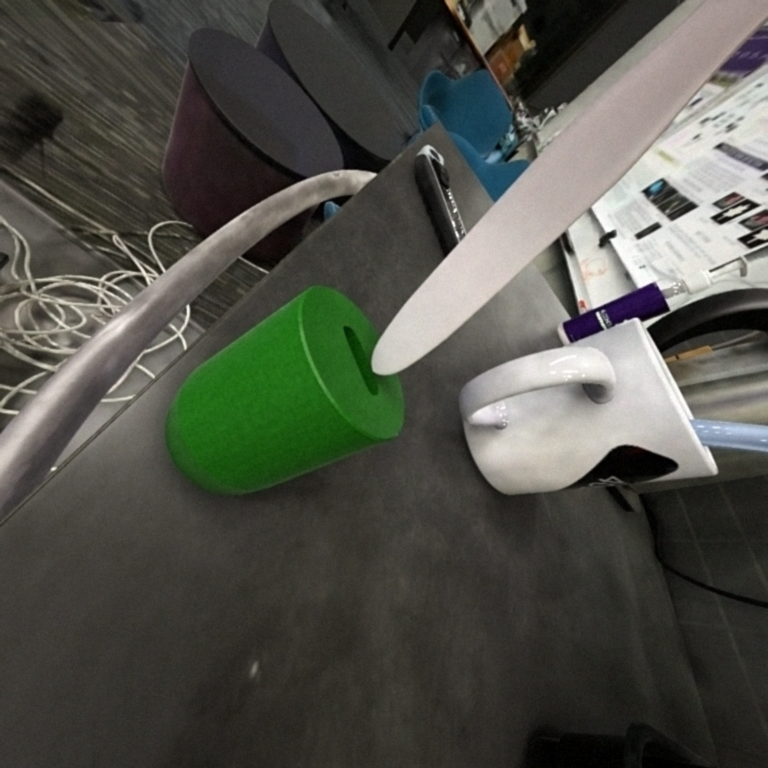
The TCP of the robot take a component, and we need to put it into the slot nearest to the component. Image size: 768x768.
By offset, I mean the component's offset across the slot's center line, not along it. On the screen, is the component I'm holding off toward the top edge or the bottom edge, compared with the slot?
bottom

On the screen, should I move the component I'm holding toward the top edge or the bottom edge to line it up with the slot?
top

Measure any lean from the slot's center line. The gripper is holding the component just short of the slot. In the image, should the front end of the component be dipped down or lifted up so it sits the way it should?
up

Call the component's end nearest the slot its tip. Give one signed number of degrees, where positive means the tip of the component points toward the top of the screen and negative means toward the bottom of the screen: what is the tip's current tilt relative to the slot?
-17.0

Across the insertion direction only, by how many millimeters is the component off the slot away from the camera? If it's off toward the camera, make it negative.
+2 mm

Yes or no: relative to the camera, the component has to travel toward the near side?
Yes

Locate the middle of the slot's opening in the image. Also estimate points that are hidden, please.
(362, 360)

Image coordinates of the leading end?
(374, 371)

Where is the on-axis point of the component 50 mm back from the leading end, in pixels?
(530, 213)

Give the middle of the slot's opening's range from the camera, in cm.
8.1 cm

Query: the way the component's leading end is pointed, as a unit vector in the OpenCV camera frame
[-0.66, 0.64, 0.39]

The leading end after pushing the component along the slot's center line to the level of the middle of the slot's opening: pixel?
(371, 372)

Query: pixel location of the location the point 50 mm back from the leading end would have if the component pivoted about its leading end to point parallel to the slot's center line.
(570, 271)
